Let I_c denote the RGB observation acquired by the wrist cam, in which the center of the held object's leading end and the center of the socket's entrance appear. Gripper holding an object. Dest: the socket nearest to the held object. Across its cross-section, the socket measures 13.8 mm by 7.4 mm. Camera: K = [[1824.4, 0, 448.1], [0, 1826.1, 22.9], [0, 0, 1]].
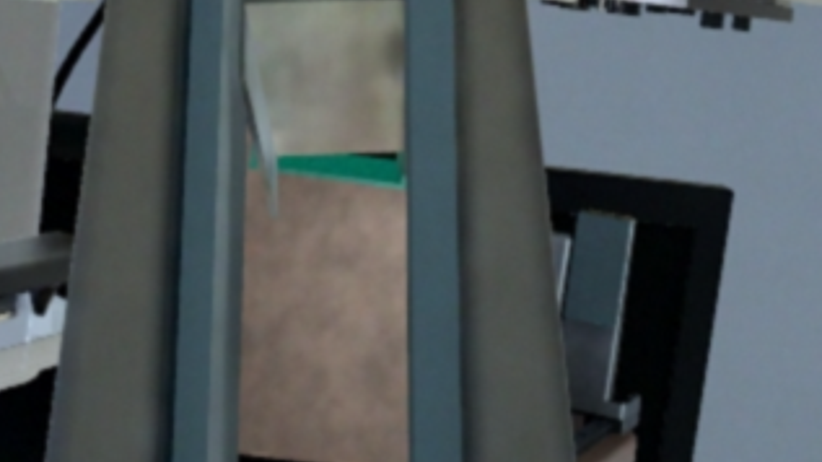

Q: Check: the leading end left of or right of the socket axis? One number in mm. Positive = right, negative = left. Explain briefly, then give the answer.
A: Leading end at (341, 180), socket at (336, 136)
Gap along the axis ≈ 11.7 mm
Pushed straight in, it lands at (341, 166)
Its miss has a component of 5.8 px right
Scale that way ≈ 10.52 px/mm
Offset = 5.8 / 10.52 = 0.6 mm
Answer: 0.6
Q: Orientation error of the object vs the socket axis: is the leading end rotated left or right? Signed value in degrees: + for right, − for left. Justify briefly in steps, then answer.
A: Leading end at (341, 180)
30 mm back along its center line: (327, 59)
If it were straight, that would be at (339, 228)
The difference has a component of 11.9 px left
At about 13.71 px/mm, that's 11.9 / 13.71 = 0.9 mm
Its rear end leans asin(0.9 / 30) = 2° that way, so its leading end points right
Answer: 2
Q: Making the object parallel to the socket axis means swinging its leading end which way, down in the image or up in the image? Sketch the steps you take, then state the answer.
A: Leading end at (341, 180)
30 mm back along its center line: (327, 59)
If it were straight, that would be at (339, 228)
The difference has a component of 166.1 px up in the image
At about 13.67 px/mm, that's 166.1 / 13.67 = 12.2 mm
Its rear end leans asin(12.2 / 30) = 24° that way, so its leading end points down in the image
Answer: up
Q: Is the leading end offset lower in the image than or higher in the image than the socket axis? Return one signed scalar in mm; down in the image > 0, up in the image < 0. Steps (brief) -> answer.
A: Leading end at (341, 180), socket at (336, 136)
Gap along the axis ≈ 11.7 mm
Pushed straight in, it lands at (341, 166)
Its miss has a component of 29.7 px down in the image
Scale that way ≈ 10.48 px/mm
Offset = 29.7 / 10.48 = 2.8 mm
Answer: 2.8
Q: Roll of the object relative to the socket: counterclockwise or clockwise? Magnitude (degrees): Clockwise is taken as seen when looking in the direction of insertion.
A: counterclockwise, 10°
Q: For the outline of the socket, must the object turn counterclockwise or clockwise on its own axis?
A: clockwise
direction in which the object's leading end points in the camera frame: [-0.02, 0.38, 0.93]
